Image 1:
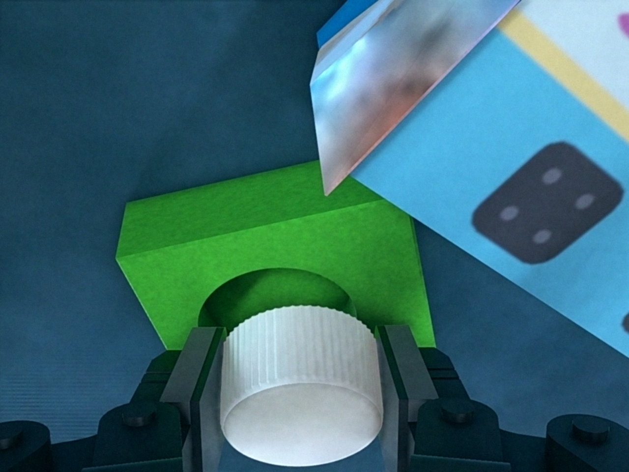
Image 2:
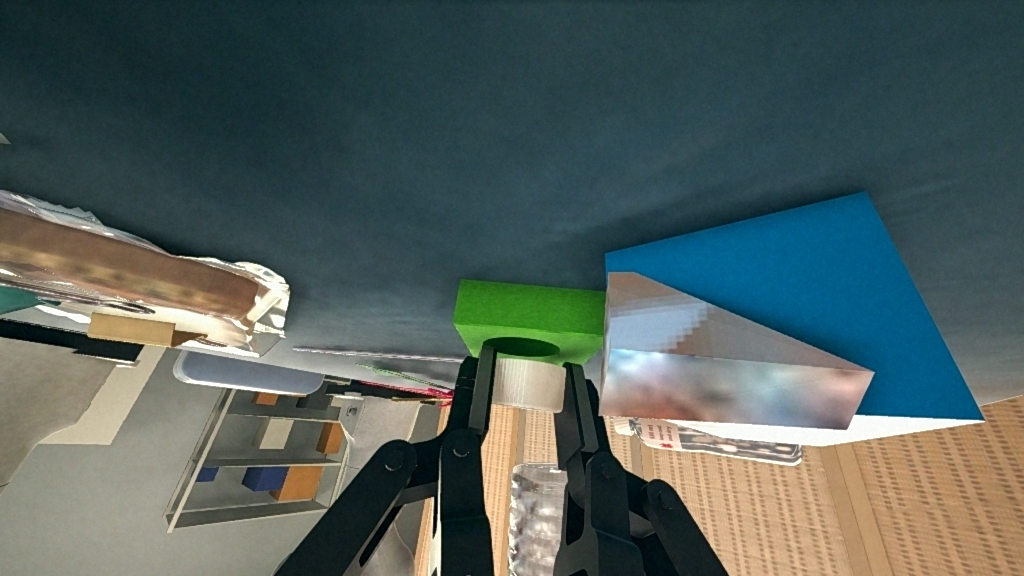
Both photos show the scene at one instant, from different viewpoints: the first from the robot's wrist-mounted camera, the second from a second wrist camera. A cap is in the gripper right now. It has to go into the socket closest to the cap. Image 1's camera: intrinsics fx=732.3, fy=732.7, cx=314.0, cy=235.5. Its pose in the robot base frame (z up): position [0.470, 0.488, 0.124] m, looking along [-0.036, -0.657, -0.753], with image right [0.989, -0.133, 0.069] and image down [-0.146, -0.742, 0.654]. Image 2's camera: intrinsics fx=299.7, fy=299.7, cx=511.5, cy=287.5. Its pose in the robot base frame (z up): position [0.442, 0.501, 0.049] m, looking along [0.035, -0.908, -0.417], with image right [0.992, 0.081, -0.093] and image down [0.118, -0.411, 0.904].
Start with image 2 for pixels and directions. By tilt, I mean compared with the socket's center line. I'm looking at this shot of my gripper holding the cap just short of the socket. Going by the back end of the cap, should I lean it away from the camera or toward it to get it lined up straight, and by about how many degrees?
Toward the camera, 4°
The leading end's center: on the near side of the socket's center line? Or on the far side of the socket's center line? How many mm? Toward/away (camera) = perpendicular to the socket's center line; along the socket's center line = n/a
Far side, 3.1 mm
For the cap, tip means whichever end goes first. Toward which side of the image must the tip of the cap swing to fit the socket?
Left
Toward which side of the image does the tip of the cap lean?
Right
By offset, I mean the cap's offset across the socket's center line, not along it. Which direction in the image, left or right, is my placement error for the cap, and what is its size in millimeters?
Right, 3.6 mm
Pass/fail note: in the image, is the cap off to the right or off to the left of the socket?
Off to the right
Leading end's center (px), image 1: (299, 354)
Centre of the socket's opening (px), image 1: (278, 325)
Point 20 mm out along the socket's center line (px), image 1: (281, 402)
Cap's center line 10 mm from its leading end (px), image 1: (301, 395)
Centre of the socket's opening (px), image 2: (521, 347)
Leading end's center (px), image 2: (528, 364)
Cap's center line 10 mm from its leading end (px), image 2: (525, 388)
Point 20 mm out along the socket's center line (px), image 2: (517, 396)
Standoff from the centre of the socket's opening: 6.5 mm
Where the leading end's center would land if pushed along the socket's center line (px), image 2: (529, 350)
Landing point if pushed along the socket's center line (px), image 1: (298, 331)
